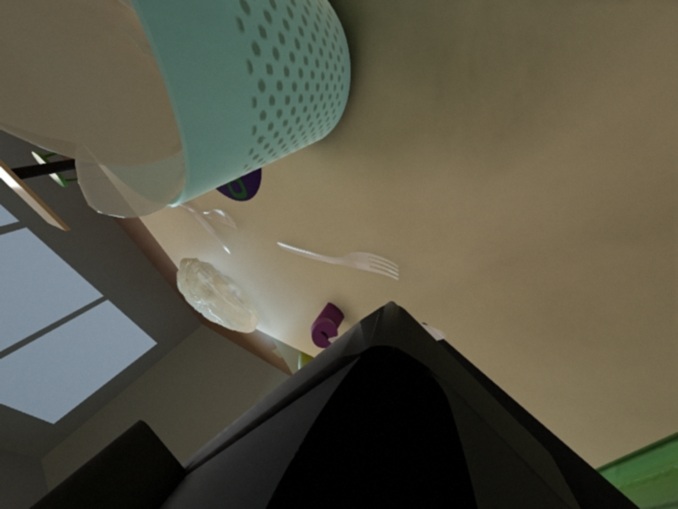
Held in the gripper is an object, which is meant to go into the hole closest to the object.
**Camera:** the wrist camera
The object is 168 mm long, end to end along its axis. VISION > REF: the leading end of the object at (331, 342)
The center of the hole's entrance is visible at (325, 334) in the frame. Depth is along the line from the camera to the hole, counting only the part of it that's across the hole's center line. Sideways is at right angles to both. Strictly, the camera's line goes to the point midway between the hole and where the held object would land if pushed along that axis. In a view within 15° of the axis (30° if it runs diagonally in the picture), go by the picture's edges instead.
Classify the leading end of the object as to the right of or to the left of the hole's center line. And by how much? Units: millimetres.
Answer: Right, 3 mm

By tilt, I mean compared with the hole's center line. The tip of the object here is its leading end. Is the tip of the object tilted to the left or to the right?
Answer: The tip is tilted to the left.

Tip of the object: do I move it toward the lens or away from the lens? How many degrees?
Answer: Toward the lens, 21°

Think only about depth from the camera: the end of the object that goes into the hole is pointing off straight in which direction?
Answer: Away from the camera

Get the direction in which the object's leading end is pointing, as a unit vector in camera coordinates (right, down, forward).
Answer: [-0.24, 0.42, 0.87]

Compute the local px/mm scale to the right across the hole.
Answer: 0.9

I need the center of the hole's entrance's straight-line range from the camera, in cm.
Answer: 25.4 cm

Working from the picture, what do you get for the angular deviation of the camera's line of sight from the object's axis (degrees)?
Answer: 12°

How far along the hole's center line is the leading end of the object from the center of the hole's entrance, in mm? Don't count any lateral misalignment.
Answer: Unclear at this size: roughly 0 to 27 mm. A closer look would settle it.

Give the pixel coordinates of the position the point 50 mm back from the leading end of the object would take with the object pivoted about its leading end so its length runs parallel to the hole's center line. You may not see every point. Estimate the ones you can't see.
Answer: (341, 367)

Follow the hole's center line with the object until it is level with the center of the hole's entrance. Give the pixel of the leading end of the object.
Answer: (327, 334)
